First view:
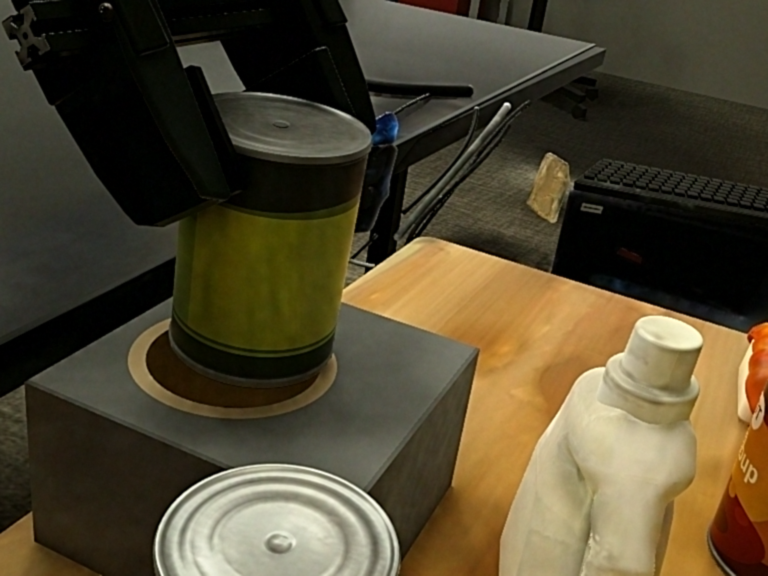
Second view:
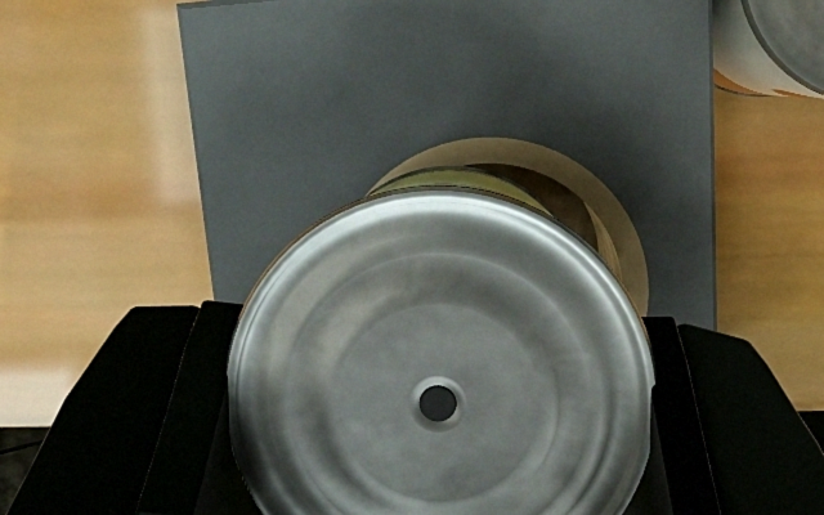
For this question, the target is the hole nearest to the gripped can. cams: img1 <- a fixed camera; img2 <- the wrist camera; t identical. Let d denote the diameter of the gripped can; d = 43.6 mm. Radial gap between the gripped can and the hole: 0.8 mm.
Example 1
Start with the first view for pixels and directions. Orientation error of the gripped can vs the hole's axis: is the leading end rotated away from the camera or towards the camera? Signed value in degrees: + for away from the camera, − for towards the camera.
+3
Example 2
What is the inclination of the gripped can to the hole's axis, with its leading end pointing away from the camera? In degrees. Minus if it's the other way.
+3
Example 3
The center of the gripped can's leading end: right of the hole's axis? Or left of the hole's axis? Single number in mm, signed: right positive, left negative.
+4
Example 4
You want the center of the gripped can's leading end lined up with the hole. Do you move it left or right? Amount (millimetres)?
left, 4 mm
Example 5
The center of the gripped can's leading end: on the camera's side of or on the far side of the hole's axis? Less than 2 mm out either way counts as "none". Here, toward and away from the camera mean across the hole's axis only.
far side
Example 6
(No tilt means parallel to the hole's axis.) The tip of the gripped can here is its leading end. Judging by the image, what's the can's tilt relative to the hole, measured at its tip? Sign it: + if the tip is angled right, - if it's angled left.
-3°
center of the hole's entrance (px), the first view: (234, 358)
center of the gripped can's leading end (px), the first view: (252, 340)
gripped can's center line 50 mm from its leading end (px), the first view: (275, 165)
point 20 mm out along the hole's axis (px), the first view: (239, 290)
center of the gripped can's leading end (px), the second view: (450, 296)
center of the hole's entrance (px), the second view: (487, 296)
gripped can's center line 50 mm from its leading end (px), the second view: (440, 376)
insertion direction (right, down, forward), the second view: [0.07, -0.20, 0.98]
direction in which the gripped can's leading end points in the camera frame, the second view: [0.06, -0.14, 0.99]
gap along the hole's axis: 3 mm
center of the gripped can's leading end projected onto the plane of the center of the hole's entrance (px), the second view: (450, 292)
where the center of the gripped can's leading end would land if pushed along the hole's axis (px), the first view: (251, 349)
